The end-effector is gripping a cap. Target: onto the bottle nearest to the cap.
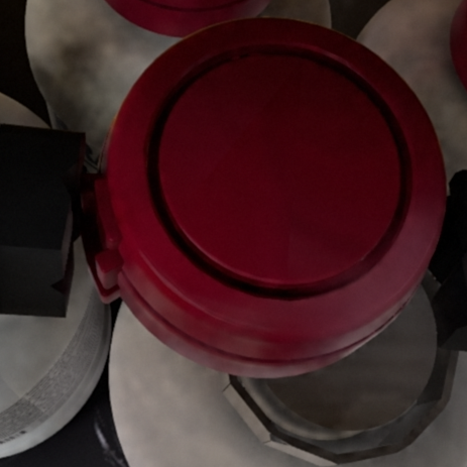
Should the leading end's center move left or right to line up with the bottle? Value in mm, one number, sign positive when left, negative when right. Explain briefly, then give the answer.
Leading end at (251,209), bottle at (342,326)
Gap along the axis ≈ 26.4 mm
Pushed straight on, it lands at (231,259)
Its miss has a component of 109.5 px left
Scale that way ≈ 6.02 px/mm
Offset = 109.5 / 6.02 = 18.2 mm
So: -18.2
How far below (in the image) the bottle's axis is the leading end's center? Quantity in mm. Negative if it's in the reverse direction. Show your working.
Leading end at (251,209), bottle at (342,326)
Gap along the axis ≈ 26.4 mm
Pushed straight on, it lands at (231,259)
Its miss has a component of 65.2 px up in the image
Scale that way ≈ 6.17 px/mm
Offset = 65.2 / 6.17 = 10.6 mm
So: -10.6
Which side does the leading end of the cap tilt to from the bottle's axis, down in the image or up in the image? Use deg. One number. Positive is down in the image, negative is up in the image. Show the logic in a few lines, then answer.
Leading end at (251,209)
10 mm back along its center line: (262,185)
If it were straight, that would be at (261,185)
The difference has a component of 0.6 px down in the image
At about 7.6 px/mm, that's 0.6 / 7.6 = 0.1 mm
Its back end leans asin(0.1 / 10) = 1° that way, so its leading end points up in the image
So: -1
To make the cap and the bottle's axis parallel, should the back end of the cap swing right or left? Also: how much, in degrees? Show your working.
Leading end at (251,209)
10 mm back along its center line: (262,185)
If it were straight, that would be at (261,185)
The difference has a component of 0.7 px right
At about 7.93 px/mm, that's 0.7 / 7.93 = 0.1 mm
Its back end leans asin(0.1 / 10) = 1° that way, so its leading end points left
So: Left, 1 degree
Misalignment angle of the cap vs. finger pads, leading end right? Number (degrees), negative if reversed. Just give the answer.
1
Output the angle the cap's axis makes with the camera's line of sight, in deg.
19 degrees
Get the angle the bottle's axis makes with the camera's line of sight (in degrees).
17 degrees
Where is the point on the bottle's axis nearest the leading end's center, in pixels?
(389,291)
